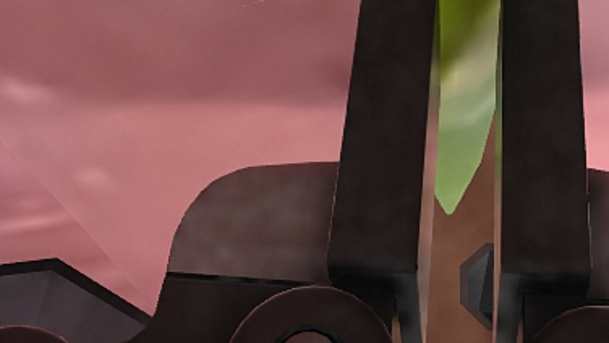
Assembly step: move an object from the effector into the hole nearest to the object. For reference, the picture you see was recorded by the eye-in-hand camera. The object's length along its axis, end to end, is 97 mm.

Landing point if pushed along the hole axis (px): [439, 301]
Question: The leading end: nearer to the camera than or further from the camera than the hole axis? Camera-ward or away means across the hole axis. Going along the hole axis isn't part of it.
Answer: Nearer
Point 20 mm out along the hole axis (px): [514, 235]
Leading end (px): [448, 211]
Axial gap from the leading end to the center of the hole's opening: 34 mm
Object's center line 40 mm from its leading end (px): [456, 41]
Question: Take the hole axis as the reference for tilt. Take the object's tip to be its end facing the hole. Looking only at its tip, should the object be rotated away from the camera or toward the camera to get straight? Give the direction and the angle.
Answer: Away from the camera, 2°
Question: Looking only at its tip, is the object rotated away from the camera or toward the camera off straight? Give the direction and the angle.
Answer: Toward the camera, 2°
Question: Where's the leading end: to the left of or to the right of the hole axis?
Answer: Left
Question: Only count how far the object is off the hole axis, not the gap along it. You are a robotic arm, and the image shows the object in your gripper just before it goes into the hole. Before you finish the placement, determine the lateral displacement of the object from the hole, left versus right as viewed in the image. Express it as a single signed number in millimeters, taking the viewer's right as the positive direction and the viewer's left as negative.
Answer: -10 mm
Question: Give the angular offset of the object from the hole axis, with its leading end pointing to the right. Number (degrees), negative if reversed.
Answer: 1
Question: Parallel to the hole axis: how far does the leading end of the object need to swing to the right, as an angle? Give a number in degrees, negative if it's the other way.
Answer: -1
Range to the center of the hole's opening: 17.9 cm
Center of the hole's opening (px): [503, 286]
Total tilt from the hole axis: 2 degrees
